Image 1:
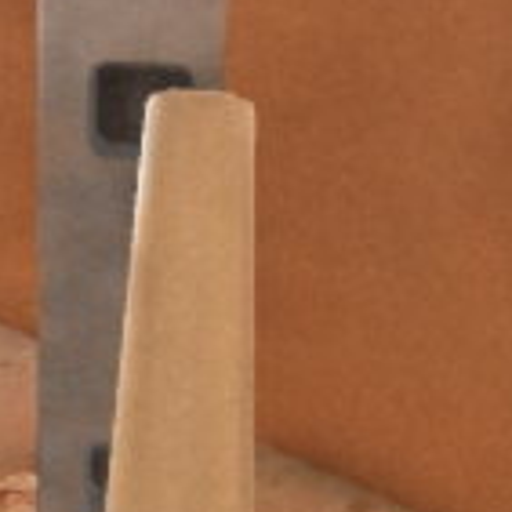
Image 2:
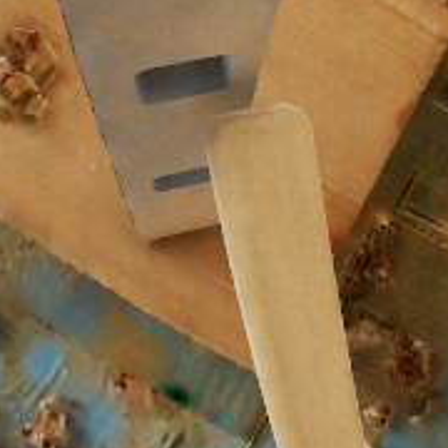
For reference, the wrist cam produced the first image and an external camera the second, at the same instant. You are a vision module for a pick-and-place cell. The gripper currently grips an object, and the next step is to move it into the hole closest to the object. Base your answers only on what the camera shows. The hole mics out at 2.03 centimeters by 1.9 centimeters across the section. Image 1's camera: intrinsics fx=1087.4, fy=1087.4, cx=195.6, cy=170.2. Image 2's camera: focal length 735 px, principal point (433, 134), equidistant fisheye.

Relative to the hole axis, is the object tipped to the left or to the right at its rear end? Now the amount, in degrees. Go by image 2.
3° left
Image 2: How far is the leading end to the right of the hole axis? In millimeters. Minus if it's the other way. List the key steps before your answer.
Leading end at (252, 113), hole at (185, 80)
Gap along the axis ≈ 9.2 mm
Pushed straight in, it lands at (242, 70)
Its miss has a component of 57.1 px to the right
Scale that way ≈ 5.03 px/mm
Offset = 57.1 / 5.03 = 11.4 mm
So: 11.4
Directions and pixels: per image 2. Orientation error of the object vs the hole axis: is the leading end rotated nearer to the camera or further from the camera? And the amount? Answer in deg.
28° nearer
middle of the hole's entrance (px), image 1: (139, 111)
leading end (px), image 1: (198, 124)
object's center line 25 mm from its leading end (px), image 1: (193, 216)
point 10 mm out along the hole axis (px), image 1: (136, 120)
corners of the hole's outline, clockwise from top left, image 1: (88, 60), (194, 64), (190, 161), (86, 157)
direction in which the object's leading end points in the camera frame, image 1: [0.03, -0.65, 0.76]
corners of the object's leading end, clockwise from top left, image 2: (201, 116), (283, 99), (308, 109), (217, 129)
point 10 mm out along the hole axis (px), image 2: (196, 128)
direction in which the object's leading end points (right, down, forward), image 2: [-0.11, -0.96, -0.24]
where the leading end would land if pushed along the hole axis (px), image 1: (199, 115)
